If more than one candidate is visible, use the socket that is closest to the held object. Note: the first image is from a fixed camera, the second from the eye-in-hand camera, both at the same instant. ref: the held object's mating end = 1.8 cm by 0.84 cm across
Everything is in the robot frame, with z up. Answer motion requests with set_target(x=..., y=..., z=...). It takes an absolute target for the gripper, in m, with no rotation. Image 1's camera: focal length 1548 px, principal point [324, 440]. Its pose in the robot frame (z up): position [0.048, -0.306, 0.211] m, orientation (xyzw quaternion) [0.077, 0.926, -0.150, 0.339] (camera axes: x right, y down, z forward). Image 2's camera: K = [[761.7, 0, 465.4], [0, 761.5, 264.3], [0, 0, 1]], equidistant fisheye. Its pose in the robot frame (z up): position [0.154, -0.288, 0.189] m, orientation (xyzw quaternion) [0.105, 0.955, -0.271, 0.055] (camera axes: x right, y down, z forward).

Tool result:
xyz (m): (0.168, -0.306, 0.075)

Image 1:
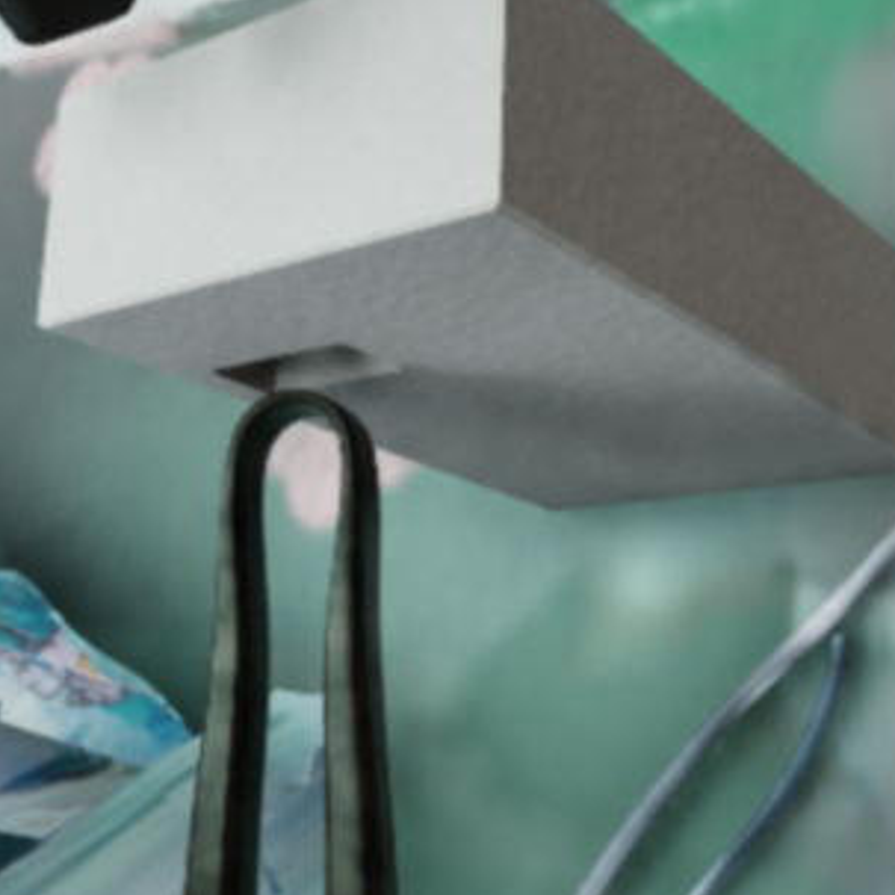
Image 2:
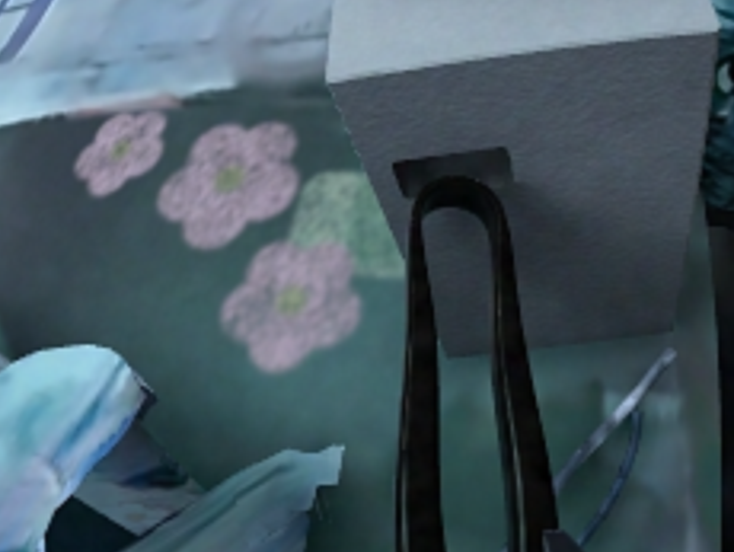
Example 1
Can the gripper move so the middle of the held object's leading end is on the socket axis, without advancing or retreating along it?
set_target(x=0.168, y=-0.306, z=0.075)
